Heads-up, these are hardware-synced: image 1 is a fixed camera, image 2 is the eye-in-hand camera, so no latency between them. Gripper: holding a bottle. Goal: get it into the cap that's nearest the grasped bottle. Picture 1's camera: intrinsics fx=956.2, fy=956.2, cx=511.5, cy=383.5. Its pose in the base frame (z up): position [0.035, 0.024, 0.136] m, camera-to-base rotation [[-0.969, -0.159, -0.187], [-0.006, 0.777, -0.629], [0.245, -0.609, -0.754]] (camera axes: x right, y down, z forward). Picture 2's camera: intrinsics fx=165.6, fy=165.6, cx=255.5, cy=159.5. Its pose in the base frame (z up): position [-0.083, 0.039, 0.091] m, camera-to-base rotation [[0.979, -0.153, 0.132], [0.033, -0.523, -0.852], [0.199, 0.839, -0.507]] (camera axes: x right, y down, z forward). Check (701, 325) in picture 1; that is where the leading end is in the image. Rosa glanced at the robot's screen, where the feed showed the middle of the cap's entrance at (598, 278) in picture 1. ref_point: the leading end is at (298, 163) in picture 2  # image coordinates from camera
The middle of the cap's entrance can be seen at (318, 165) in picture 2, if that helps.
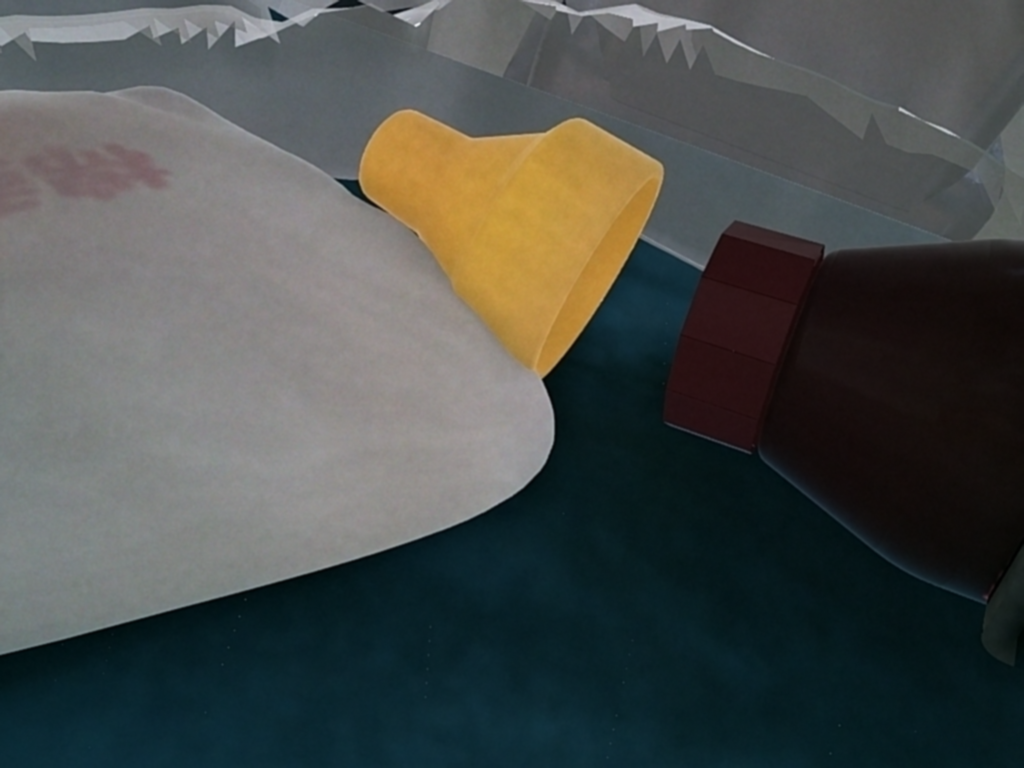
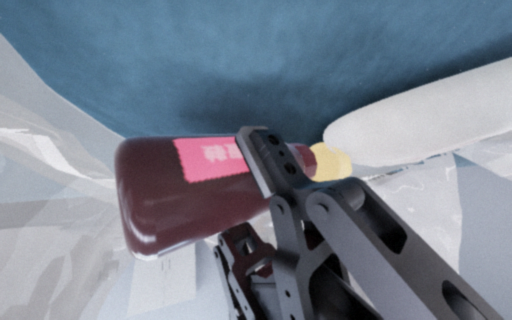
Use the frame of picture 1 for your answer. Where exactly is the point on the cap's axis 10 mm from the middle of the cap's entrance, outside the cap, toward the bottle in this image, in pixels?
(648, 309)
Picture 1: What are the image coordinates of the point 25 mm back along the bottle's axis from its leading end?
(846, 371)
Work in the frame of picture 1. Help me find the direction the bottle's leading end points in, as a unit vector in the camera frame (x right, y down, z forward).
[-0.90, -0.32, 0.31]
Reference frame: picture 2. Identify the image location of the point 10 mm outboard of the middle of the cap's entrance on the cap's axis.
(311, 163)
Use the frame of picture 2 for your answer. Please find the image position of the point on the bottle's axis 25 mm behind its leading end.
(279, 167)
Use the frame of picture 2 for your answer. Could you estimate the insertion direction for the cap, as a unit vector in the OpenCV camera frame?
[0.83, 0.13, 0.54]
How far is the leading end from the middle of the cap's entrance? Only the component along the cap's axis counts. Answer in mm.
19 mm
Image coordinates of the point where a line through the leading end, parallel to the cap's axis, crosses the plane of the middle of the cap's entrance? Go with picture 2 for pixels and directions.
(312, 165)
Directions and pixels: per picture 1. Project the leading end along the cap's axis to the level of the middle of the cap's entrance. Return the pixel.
(609, 270)
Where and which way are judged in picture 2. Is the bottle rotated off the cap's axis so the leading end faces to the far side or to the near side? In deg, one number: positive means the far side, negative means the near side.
7
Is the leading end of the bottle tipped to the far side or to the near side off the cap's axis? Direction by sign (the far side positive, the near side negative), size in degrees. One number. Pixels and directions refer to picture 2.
7
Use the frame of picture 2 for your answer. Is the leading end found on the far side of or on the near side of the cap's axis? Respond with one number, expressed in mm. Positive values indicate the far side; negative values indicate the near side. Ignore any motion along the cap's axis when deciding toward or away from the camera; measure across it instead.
7
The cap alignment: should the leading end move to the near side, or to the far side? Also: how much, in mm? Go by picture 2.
7 mm to the near side
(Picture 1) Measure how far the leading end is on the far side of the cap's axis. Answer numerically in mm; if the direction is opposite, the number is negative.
7
